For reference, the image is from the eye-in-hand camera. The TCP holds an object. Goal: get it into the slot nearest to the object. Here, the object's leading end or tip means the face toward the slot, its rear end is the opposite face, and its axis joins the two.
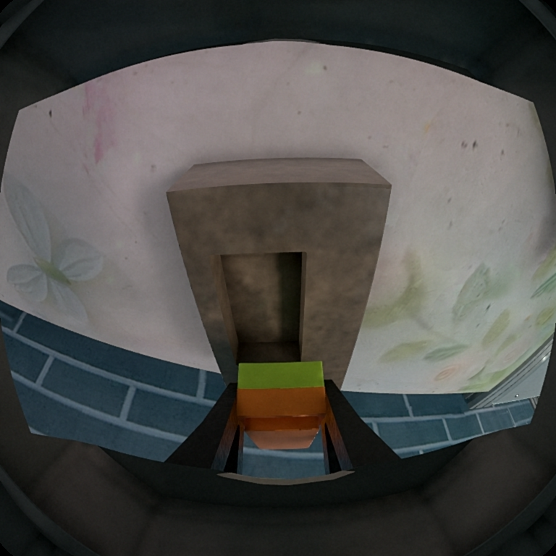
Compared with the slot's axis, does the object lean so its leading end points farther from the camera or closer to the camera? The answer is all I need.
closer

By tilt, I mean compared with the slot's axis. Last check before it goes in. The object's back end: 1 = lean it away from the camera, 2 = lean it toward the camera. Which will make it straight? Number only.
2

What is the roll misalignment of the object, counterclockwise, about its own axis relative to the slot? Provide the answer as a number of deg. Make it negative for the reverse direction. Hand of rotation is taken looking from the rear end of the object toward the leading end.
0.3

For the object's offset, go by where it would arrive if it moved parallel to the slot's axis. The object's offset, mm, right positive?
7.7 mm

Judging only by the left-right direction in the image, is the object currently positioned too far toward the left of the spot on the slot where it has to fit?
No

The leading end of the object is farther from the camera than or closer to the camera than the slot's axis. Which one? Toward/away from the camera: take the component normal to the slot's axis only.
farther

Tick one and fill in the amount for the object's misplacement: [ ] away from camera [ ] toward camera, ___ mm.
Away from camera, 35.7 mm
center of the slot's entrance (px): (263, 321)
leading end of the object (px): (282, 390)
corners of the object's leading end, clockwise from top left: (238, 363), (322, 360), (309, 406), (256, 408)
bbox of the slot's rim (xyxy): [208, 251, 306, 365]
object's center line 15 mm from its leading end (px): (282, 421)
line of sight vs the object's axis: 70.9°
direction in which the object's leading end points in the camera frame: [-0.01, -0.73, 0.69]
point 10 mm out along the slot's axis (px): (262, 341)
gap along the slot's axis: 11.8 mm
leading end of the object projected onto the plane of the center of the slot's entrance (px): (281, 369)
